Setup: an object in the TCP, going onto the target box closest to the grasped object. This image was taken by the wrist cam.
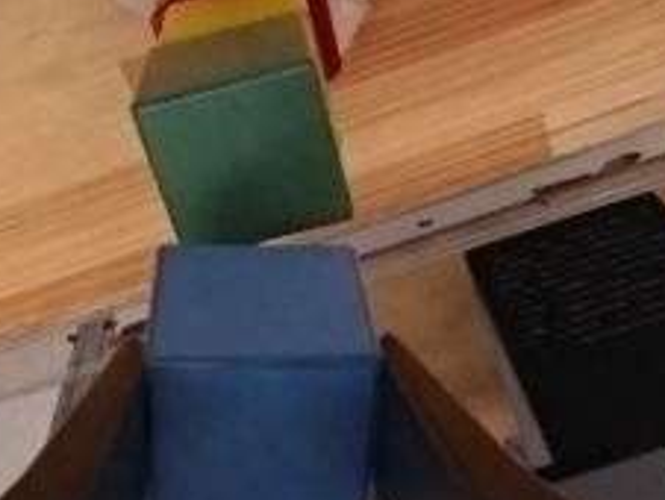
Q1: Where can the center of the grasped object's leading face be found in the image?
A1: (255, 329)
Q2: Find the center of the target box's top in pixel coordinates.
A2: (245, 166)
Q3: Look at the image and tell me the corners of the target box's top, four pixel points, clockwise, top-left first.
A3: (127, 106), (313, 59), (354, 220), (183, 263)
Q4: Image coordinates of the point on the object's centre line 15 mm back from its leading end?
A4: (258, 394)
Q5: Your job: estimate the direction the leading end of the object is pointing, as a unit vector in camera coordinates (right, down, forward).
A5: [-0.10, -0.45, 0.89]
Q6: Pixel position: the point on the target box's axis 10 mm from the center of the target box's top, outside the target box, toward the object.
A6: (245, 194)
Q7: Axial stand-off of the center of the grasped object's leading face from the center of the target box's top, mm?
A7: 15.8 mm
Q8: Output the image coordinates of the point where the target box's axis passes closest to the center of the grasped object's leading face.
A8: (245, 212)
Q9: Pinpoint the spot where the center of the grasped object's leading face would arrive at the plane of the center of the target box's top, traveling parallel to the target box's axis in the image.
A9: (253, 274)
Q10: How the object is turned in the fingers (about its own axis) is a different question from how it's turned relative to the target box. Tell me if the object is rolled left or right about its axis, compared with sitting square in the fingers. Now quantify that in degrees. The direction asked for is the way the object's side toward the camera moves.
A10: 0.5° right
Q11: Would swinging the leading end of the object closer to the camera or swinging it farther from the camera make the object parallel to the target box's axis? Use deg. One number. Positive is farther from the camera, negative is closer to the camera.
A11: 0.6
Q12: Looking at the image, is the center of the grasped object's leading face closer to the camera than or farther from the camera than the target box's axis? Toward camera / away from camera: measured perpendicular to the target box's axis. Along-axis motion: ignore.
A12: Farther
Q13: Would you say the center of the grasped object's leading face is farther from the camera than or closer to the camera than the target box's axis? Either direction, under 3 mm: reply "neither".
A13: Farther
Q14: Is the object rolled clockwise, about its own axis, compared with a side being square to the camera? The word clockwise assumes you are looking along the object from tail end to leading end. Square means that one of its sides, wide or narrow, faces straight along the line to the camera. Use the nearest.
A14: Yes
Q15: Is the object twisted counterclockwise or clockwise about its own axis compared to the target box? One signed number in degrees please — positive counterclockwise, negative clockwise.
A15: -16.5
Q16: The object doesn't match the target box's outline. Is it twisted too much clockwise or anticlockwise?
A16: clockwise
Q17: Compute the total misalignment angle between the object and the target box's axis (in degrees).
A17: 1.0
